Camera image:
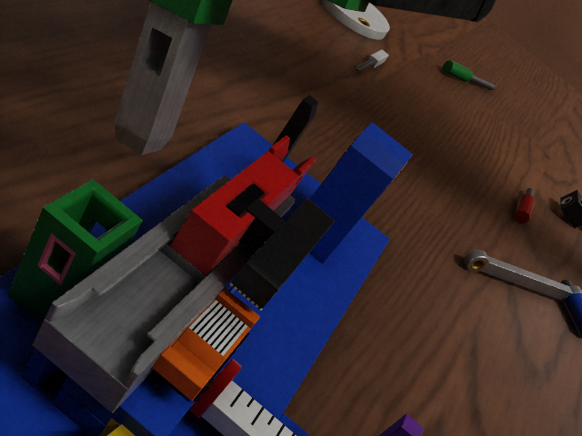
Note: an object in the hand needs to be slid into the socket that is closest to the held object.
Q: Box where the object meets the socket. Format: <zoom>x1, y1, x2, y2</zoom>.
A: <zoom>0, 20, 310, 330</zoom>
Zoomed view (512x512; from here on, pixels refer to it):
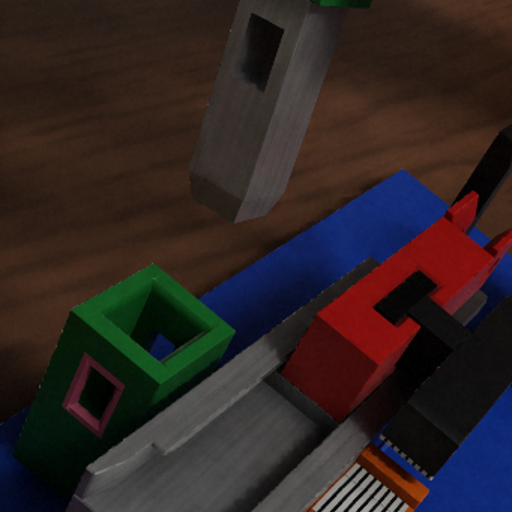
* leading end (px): [228, 207]
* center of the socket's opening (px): [157, 320]
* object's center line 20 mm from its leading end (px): [258, 115]
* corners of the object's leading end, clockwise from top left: [187, 197], [223, 190], [268, 216], [234, 225]
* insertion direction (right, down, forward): [-0.49, 0.66, 0.57]
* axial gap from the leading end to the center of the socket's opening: 30.0 mm
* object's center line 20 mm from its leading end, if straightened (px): [266, 130]
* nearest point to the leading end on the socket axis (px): [206, 217]
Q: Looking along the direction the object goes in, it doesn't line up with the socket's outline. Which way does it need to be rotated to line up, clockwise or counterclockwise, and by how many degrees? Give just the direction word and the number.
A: counterclockwise 5
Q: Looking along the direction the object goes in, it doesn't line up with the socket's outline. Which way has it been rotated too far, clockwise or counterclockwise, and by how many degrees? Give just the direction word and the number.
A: clockwise 5
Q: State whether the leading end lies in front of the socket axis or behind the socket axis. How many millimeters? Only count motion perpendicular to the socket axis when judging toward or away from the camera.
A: 6.2 mm behind
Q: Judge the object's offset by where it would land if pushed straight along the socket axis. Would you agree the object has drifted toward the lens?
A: No
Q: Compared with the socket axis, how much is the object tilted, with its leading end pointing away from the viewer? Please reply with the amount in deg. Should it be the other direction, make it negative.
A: -14
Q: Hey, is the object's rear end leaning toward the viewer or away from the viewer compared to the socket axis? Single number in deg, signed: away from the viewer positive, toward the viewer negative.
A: 14
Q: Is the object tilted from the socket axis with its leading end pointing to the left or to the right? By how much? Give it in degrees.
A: 7 deg right
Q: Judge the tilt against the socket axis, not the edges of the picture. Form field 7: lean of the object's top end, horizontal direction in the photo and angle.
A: Left, 7°
